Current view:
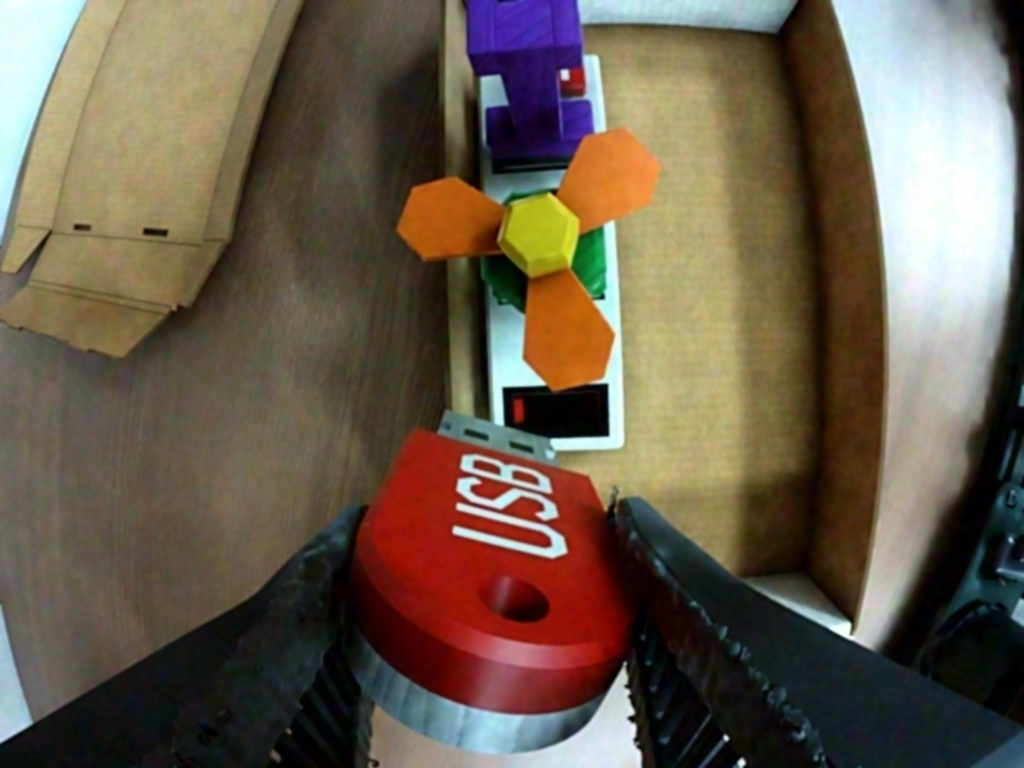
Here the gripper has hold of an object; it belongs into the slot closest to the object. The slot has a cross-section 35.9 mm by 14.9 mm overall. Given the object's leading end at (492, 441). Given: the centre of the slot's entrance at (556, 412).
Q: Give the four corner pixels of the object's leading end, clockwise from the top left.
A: (446, 408), (549, 437), (537, 473), (436, 445)
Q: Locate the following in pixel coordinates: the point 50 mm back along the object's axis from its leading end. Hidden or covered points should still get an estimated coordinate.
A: (491, 512)
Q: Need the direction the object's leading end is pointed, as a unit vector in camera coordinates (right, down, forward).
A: [-0.03, -0.21, 0.98]
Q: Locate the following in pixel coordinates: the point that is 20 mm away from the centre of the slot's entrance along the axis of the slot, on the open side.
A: (554, 419)
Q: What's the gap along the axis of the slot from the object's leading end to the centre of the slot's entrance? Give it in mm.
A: Hard to tell when looking along the axis: roughly 39 to 61 mm. A side view would help.
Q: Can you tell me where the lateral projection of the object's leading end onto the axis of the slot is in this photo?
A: (551, 432)
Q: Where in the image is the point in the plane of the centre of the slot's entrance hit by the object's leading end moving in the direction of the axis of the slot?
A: (510, 419)
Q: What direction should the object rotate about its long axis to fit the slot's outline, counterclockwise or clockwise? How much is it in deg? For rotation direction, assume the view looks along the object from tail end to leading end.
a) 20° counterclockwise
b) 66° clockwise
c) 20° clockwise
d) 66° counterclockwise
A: a
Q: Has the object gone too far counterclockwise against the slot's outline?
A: No
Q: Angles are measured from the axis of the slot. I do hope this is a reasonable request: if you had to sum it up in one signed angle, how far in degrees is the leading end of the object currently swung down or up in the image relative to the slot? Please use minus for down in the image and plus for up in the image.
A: +7°
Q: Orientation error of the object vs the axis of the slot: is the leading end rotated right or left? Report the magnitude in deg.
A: Left, 8°
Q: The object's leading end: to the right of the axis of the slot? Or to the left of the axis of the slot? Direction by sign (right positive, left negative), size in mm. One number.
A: -18.3
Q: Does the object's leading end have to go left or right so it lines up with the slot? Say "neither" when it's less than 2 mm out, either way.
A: Right
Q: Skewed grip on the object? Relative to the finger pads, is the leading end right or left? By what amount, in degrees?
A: 0°
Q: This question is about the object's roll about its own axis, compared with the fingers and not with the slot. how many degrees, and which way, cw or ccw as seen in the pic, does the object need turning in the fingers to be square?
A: 18° ccw
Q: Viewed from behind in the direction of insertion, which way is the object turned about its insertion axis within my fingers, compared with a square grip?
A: Clockwise
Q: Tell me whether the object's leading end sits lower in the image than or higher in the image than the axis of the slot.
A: Lower
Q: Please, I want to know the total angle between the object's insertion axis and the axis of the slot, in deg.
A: 11°
